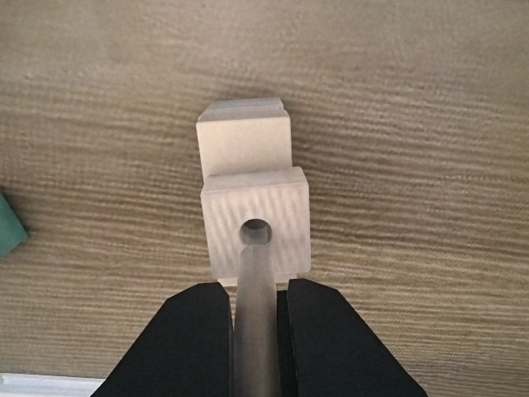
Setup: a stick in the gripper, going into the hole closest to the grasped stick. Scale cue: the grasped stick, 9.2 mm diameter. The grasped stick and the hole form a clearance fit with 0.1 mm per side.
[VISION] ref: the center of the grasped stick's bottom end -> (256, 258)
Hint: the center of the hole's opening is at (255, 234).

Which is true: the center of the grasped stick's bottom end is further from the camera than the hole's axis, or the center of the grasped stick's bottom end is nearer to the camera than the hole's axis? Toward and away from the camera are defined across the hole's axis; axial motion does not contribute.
further

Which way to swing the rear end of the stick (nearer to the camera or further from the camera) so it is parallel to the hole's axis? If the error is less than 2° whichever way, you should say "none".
none

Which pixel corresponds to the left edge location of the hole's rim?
(239, 234)

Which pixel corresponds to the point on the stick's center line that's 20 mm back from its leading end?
(256, 305)

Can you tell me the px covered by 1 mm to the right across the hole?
3.4

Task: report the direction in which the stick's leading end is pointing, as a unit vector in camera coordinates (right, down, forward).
[-0.02, -0.37, 0.93]

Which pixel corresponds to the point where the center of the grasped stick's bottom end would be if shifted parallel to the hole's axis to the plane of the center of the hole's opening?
(256, 242)

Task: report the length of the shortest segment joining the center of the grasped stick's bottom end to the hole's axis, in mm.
2.4
